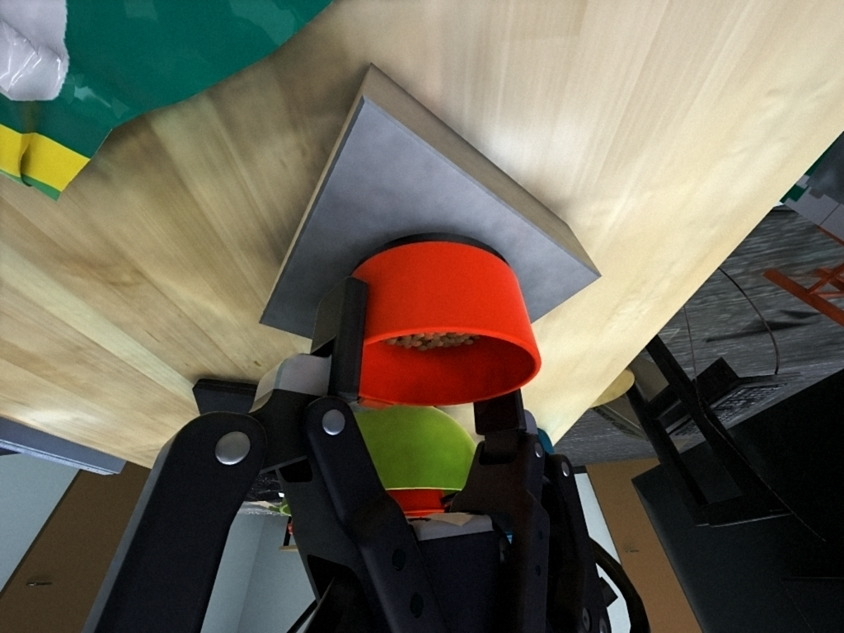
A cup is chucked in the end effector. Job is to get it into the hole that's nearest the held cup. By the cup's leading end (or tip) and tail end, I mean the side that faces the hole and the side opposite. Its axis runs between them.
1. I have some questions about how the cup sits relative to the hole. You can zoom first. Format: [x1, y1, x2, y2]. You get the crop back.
[230, 80, 640, 490]
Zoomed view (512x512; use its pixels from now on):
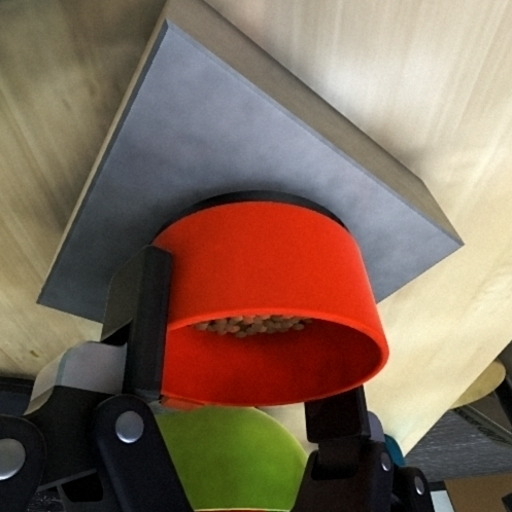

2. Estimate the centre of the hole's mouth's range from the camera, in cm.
13.9 cm

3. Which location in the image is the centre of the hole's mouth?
(250, 281)

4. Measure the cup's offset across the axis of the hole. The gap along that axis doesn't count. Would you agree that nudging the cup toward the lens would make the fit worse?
Yes

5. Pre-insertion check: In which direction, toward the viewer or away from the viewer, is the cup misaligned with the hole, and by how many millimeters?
Toward the viewer, 9.6 mm

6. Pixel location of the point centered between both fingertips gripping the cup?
(250, 285)

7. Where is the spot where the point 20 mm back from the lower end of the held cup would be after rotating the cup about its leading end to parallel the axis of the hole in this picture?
(256, 326)

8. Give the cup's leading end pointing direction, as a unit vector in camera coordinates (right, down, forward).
[-0.02, -0.85, 0.53]

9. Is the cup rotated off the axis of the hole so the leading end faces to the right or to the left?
Right

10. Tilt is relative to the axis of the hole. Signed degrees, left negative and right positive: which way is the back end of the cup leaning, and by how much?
-3°

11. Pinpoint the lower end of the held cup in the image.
(251, 278)

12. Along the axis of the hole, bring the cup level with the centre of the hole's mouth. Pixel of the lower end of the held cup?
(250, 262)

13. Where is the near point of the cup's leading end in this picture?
(243, 200)

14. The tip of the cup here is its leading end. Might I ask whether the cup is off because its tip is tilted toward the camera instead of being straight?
Yes

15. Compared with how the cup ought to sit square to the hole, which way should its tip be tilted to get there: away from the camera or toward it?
Away from the camera
